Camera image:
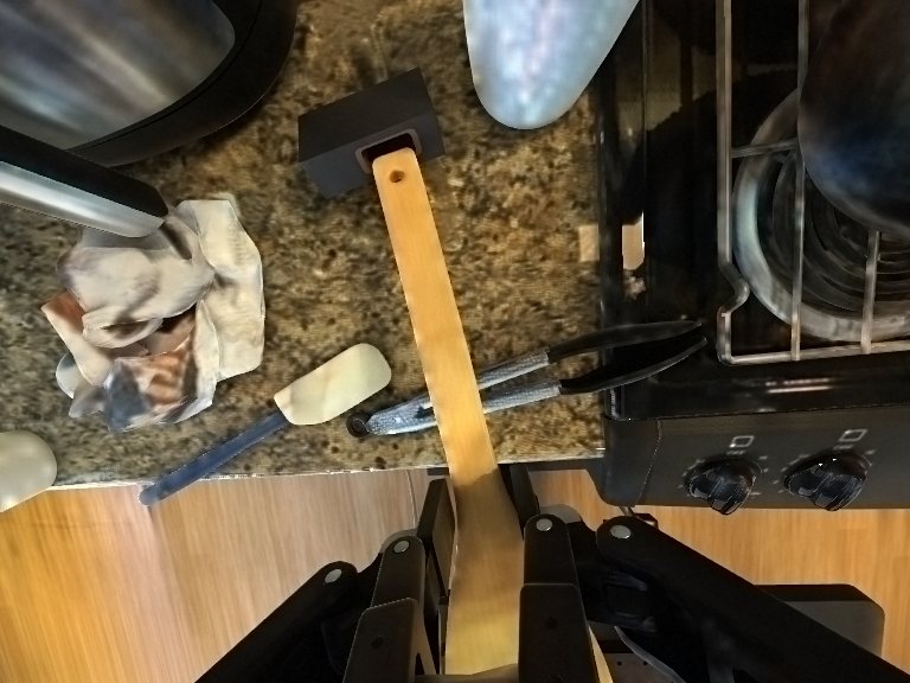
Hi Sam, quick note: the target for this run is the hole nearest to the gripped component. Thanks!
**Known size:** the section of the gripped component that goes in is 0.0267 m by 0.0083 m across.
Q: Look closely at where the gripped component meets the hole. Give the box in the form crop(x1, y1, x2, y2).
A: crop(320, 80, 550, 310)
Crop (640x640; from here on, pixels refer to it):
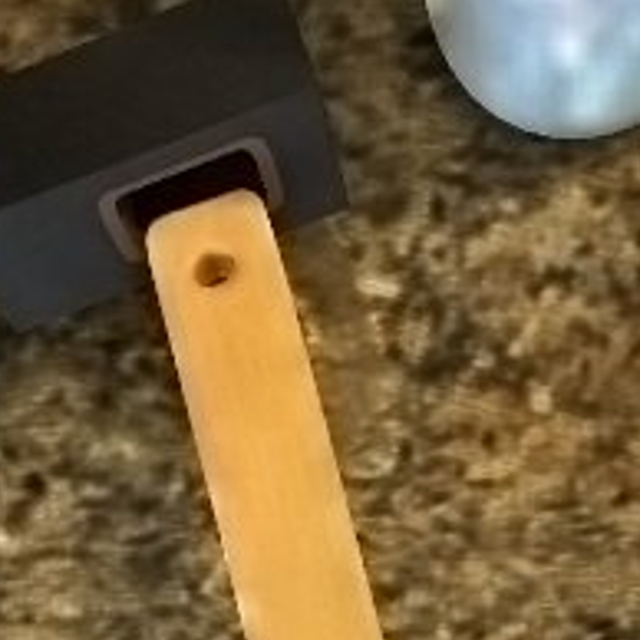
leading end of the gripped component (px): (203, 214)
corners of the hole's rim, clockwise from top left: (109, 199), (250, 144), (272, 206), (139, 256)
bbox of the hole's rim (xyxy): [109, 144, 272, 256]
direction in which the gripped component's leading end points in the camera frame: [-0.25, -0.93, 0.27]
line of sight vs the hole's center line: 32°
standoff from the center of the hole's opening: 4.2 mm
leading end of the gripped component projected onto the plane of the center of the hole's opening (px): (200, 202)
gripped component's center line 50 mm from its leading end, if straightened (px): (241, 375)
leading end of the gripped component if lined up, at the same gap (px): (195, 214)
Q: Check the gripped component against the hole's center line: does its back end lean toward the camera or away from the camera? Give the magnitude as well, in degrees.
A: away, 9°
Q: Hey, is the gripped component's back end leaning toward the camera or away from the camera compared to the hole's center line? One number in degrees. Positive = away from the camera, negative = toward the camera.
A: 9
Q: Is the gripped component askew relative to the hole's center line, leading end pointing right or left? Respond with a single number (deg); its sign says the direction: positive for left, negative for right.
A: 1
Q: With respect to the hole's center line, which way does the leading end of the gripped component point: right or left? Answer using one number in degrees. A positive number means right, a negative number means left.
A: -1
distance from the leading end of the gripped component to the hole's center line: 1.7 mm
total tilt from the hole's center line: 9°
